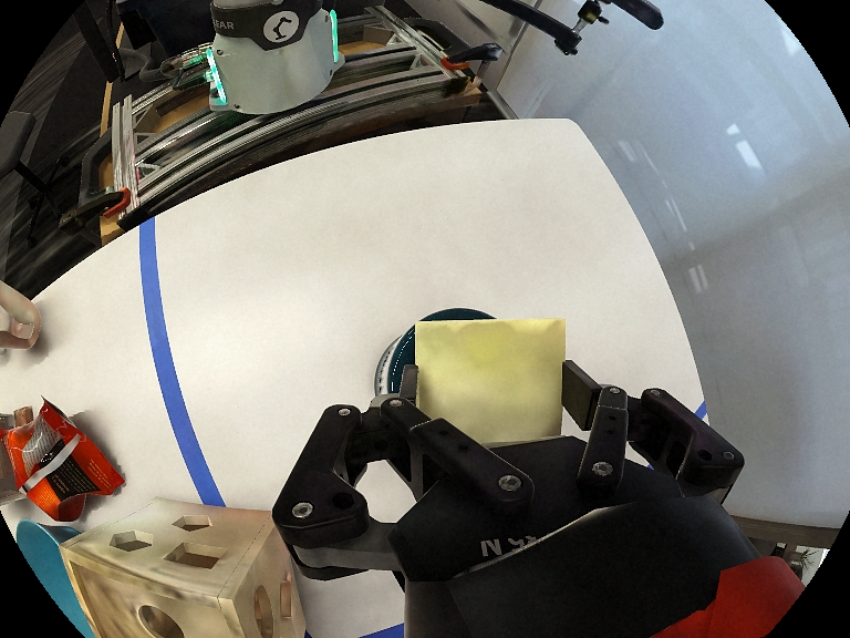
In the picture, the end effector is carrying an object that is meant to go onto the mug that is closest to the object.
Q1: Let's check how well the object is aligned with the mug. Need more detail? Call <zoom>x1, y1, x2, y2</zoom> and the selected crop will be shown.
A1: <zoom>350, 220, 660, 530</zoom>
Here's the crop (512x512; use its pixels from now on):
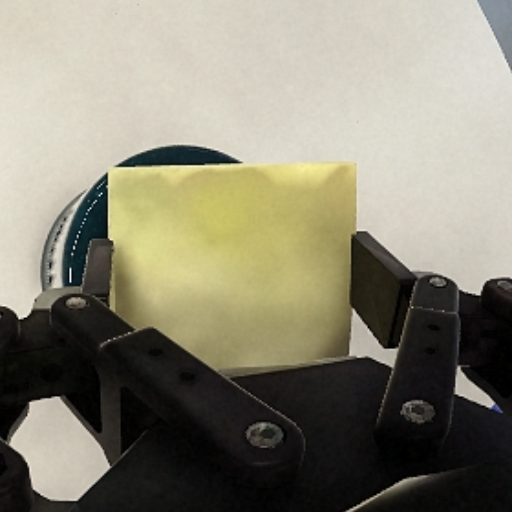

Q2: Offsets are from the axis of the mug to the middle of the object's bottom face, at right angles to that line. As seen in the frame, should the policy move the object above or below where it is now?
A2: Above

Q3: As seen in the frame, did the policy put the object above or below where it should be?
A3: Below

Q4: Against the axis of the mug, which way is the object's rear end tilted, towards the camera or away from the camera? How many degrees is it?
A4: towards, 13°

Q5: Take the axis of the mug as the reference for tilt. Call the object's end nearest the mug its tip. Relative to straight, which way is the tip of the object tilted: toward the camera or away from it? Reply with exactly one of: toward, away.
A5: away

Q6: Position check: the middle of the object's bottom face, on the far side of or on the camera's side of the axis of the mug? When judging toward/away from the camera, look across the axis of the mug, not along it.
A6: far side

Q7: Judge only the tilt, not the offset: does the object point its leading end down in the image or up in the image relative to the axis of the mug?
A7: up

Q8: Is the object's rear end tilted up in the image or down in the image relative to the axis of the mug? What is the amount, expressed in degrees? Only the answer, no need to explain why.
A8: down, 11°
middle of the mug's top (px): (193, 269)
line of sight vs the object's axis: 15°
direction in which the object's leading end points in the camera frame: [0.03, 0.02, 1.00]
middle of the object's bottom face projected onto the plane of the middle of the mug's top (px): (198, 285)
